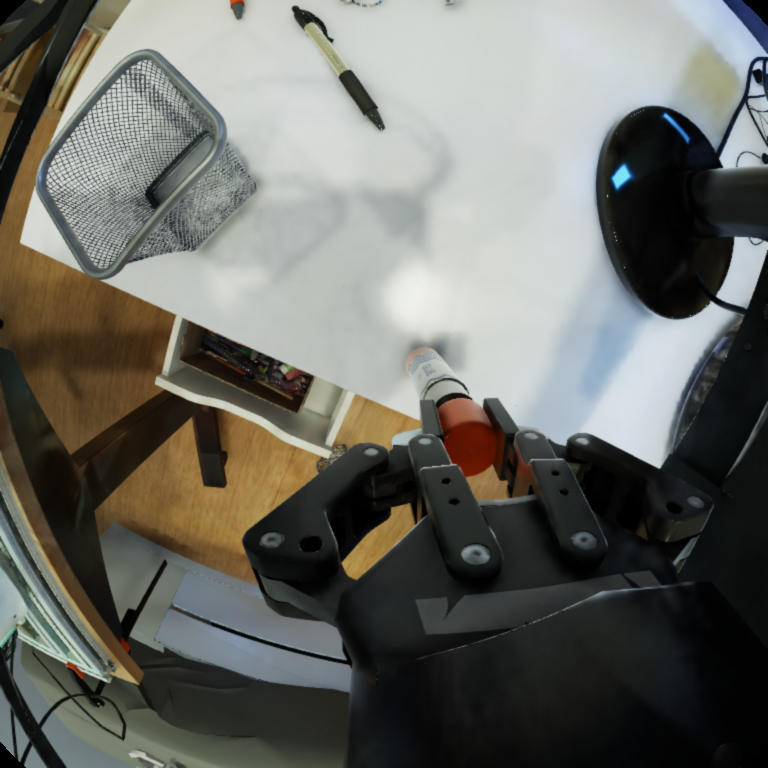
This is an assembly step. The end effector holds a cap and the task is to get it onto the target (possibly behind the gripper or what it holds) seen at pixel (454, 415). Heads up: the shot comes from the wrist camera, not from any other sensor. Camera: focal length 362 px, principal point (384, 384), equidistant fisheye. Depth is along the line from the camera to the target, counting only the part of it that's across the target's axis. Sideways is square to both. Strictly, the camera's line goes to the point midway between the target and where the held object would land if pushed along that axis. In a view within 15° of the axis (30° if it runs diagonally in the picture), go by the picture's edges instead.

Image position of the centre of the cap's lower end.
(459, 424)

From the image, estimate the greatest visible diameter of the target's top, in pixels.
48

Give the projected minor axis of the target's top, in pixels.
42

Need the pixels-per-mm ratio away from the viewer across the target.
1.8

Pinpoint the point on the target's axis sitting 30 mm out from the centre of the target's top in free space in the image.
(470, 443)

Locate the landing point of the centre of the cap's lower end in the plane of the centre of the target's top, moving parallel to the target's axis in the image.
(455, 418)

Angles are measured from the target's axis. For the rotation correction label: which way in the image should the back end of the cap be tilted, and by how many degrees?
Right, 5°

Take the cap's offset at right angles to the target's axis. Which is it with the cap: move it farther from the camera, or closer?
Move it closer to the camera, 1.5 mm.
